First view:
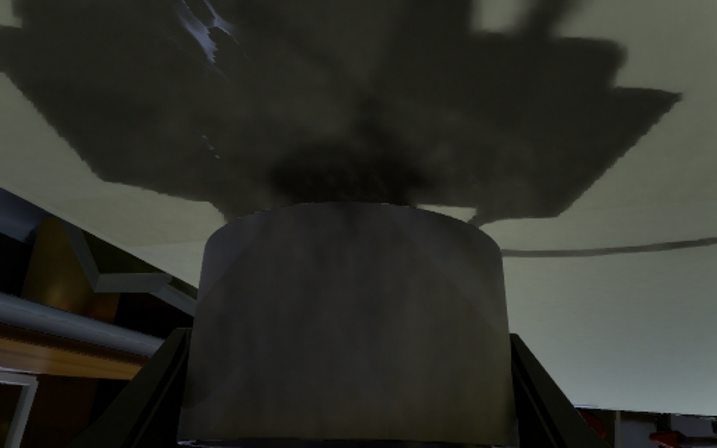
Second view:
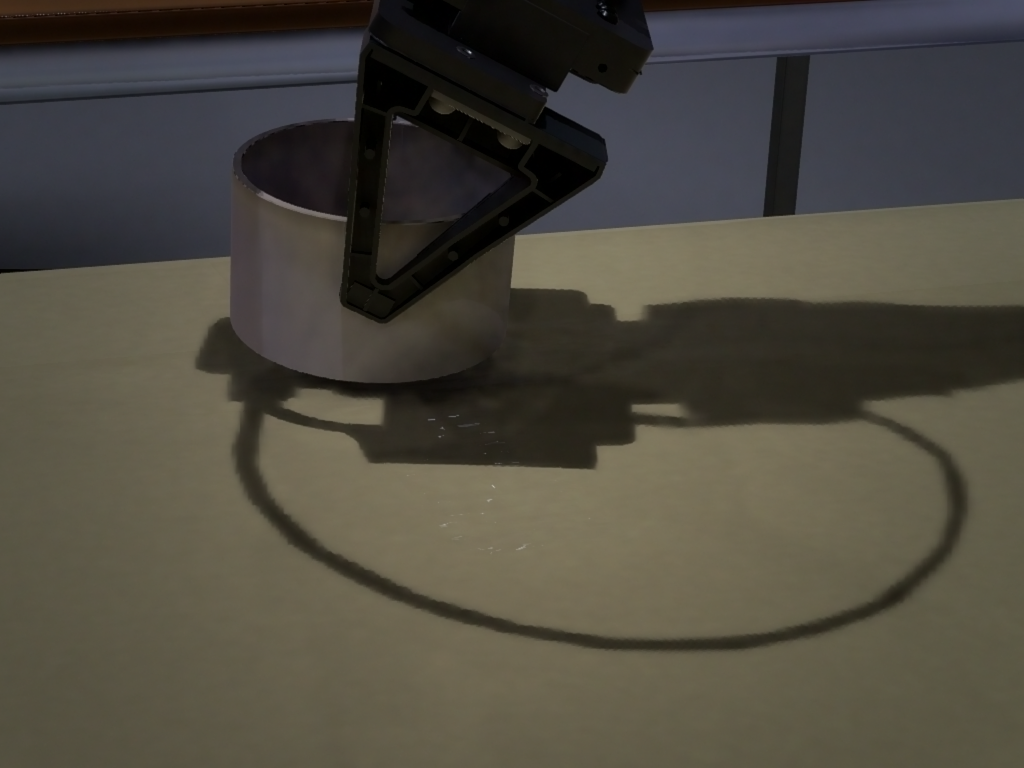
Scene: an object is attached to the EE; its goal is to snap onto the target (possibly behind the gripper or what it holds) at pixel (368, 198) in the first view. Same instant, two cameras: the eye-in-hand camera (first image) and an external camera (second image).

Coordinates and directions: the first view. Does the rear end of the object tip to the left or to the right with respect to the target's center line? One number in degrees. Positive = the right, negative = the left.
3
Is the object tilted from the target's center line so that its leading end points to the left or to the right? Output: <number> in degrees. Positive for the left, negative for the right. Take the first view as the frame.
3
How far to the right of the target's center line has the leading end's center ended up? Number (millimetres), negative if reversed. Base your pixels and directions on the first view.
-2.9
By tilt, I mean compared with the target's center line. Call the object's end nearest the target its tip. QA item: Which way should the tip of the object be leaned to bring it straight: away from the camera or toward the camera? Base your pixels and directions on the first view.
The tip should be leaned 3° toward the camera.
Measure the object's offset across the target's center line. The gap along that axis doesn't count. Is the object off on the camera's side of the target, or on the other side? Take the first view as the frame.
the other side
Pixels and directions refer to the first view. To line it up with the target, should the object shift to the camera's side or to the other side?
the camera's side
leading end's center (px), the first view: [353, 265]
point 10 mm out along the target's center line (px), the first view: [366, 231]
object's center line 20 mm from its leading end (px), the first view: [351, 335]
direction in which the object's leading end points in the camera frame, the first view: [0.02, -0.91, 0.41]
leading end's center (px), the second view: [369, 318]
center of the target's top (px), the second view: [389, 378]
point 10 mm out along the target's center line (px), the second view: [389, 348]
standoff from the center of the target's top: 18.3 mm
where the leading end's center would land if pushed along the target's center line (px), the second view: [369, 374]
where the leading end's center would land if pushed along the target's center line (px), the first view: [358, 206]
